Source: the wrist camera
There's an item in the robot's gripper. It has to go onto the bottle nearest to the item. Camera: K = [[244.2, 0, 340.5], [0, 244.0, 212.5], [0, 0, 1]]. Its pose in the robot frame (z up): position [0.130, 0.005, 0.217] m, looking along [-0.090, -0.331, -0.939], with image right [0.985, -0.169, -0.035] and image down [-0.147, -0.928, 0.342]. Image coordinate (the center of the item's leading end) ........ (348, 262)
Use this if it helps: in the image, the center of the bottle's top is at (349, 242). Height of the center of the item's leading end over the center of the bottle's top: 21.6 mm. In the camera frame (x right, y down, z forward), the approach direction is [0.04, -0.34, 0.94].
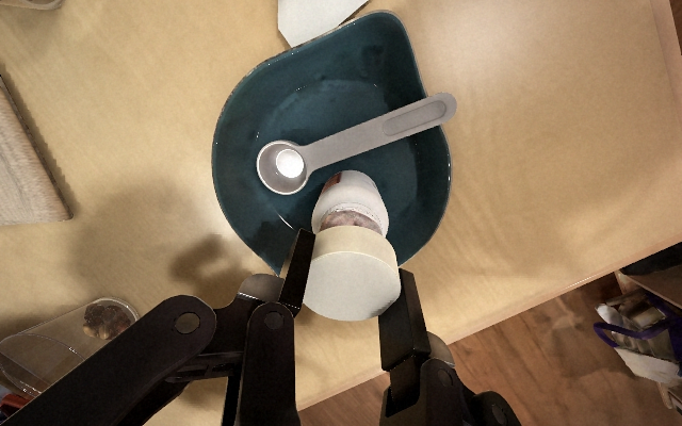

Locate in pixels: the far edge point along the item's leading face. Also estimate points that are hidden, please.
(348, 292)
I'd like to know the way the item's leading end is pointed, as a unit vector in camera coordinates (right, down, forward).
[0.05, -0.56, 0.83]
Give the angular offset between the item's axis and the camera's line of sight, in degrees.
45.3
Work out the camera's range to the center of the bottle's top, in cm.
13.7 cm
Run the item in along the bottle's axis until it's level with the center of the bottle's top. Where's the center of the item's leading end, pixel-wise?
(348, 241)
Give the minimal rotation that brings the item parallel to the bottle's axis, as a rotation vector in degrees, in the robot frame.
[-14, 3, 0]
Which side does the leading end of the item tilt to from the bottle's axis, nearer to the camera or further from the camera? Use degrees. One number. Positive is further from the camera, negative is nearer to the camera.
-13.9
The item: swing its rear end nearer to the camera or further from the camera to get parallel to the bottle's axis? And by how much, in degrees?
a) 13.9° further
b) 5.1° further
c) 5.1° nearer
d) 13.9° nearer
d
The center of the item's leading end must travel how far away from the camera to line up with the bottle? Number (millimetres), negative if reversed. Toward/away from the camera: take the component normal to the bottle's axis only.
0.4
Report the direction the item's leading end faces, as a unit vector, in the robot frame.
[0.05, 0.24, -0.97]
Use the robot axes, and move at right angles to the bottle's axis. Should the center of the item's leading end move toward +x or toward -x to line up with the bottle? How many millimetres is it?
0.0 mm
